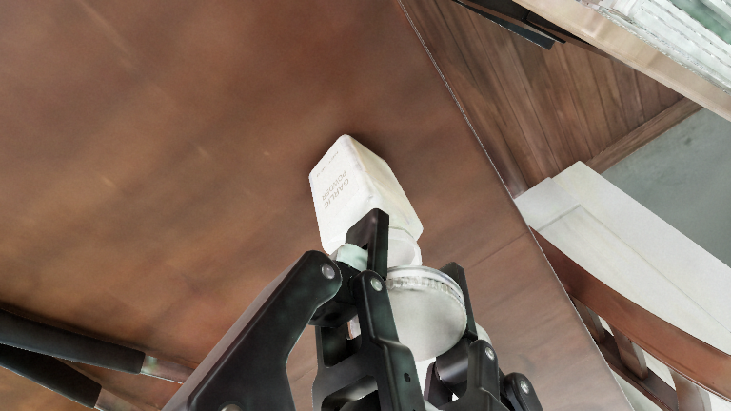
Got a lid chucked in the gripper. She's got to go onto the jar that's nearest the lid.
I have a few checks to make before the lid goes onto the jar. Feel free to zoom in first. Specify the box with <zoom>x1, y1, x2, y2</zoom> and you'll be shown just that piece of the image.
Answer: <zoom>300, 150, 540, 390</zoom>
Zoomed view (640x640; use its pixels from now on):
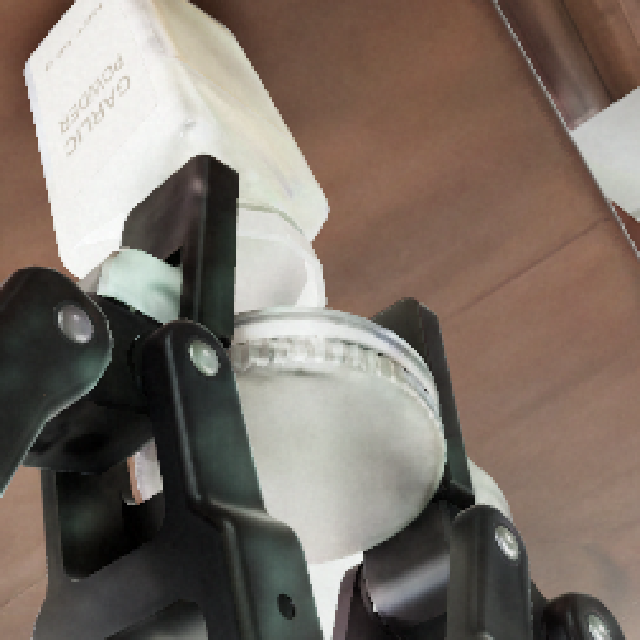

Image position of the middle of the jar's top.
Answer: (226, 312)

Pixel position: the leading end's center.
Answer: (283, 419)

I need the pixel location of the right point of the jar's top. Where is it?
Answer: (324, 275)

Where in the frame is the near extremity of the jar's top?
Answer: (198, 239)

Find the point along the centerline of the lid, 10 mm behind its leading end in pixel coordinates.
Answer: (290, 475)

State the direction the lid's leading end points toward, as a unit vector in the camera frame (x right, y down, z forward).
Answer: [-0.01, -0.54, 0.84]

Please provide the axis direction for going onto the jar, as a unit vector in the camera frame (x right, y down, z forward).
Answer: [-0.21, -0.56, 0.80]

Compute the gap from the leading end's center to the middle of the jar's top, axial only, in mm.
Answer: 39.4 mm

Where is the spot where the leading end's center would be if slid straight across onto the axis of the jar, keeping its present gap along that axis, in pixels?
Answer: (291, 487)

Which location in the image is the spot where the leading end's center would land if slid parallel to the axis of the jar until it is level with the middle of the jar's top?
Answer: (216, 247)

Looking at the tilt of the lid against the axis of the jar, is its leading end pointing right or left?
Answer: right

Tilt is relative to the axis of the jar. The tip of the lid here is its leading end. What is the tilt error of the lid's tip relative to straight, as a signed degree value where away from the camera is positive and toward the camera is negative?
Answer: +5°

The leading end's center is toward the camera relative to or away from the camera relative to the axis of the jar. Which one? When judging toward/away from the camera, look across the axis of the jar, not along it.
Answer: toward

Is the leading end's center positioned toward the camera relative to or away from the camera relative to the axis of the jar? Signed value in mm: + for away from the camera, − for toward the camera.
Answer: -15.8
